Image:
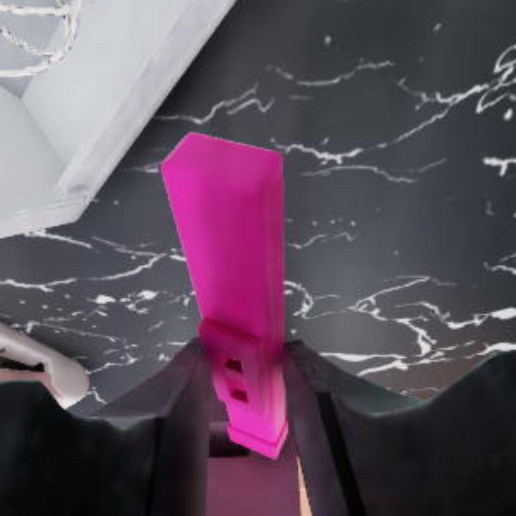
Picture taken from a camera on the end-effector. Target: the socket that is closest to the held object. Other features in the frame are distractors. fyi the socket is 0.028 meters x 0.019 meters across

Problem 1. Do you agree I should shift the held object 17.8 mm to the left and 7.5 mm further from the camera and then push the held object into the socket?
Not yet. Tilt the held object's back end 6° further from the camera, pivoting on its leading end. Roll it 25° anticlockwise, as seen from its back end. Then make that move, and push it straight in.
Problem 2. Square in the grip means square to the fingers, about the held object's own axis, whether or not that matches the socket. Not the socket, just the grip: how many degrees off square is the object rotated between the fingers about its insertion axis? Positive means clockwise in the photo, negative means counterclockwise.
29°
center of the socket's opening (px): [221, 439]
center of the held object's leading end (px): [258, 436]
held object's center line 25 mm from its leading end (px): [256, 416]
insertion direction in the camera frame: [0.10, 0.63, 0.77]
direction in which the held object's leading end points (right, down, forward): [0.07, 0.54, 0.84]
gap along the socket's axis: 7.7 mm
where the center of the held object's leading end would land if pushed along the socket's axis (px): [260, 443]
